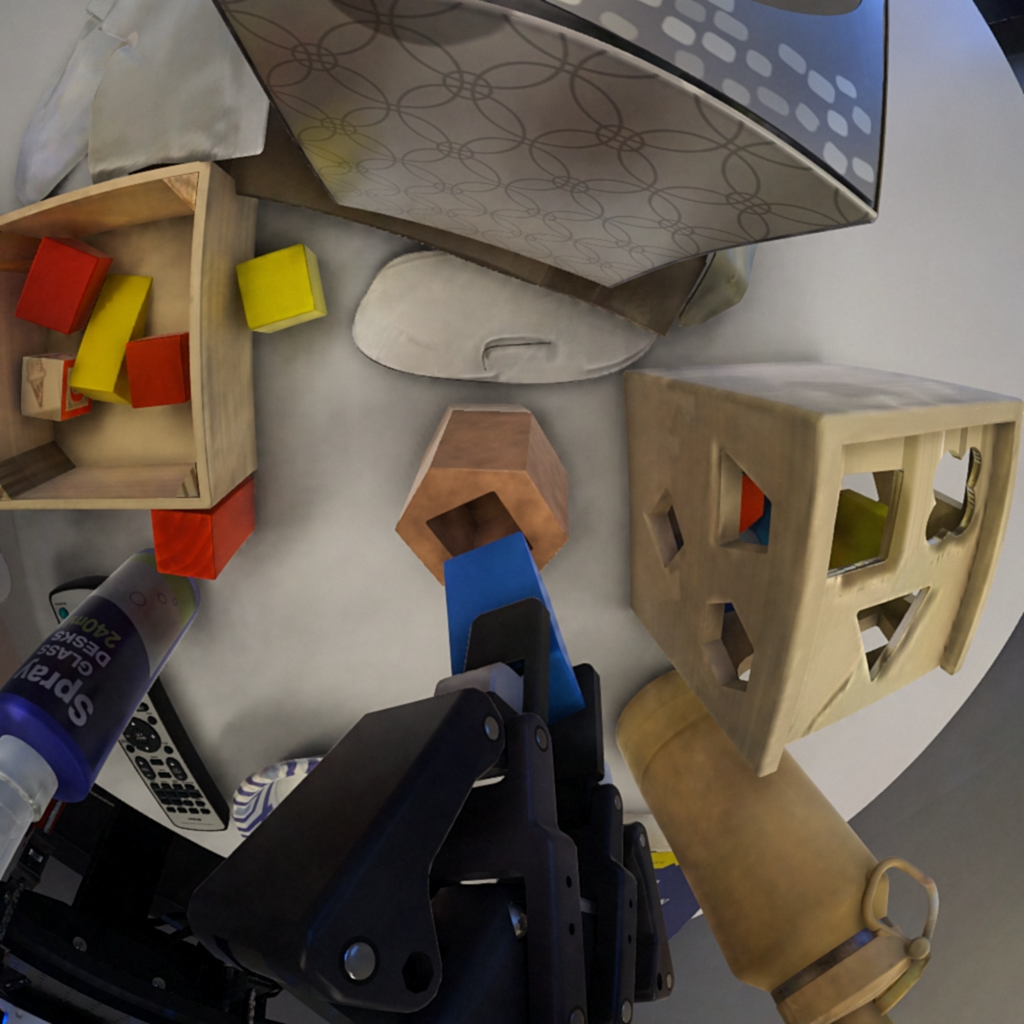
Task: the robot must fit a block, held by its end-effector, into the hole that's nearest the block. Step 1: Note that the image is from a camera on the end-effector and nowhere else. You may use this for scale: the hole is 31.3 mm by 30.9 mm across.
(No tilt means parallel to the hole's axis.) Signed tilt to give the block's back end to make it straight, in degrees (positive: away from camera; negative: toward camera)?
+9°

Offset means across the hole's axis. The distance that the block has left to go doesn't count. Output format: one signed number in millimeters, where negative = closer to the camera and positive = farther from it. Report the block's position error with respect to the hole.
4

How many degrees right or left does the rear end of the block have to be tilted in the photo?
11° left.

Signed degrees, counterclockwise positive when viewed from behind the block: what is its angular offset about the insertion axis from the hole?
-10

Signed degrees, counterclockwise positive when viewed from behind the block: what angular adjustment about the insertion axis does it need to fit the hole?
+10

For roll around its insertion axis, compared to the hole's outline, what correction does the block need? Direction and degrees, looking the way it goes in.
Counterclockwise 10°

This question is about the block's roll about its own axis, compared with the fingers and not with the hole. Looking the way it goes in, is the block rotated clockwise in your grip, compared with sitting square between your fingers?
Yes

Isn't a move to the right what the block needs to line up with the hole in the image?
No
